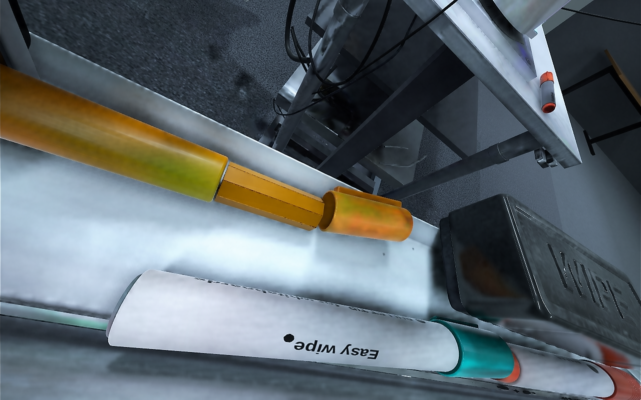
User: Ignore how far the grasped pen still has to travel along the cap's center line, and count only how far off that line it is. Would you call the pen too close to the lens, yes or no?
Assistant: No
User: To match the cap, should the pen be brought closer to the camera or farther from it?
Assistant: Closer
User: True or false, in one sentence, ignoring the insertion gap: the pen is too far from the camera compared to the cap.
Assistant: True, it is too far from the camera.
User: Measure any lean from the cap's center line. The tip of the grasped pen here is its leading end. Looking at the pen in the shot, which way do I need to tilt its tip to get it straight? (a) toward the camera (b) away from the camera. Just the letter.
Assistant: a
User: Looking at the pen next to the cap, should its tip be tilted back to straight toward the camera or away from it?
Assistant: Its tip should be tilted back toward the camera.
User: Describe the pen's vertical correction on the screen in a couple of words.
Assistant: Move it up
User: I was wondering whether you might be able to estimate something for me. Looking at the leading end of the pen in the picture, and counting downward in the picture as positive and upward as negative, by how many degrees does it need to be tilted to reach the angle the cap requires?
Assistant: -8°
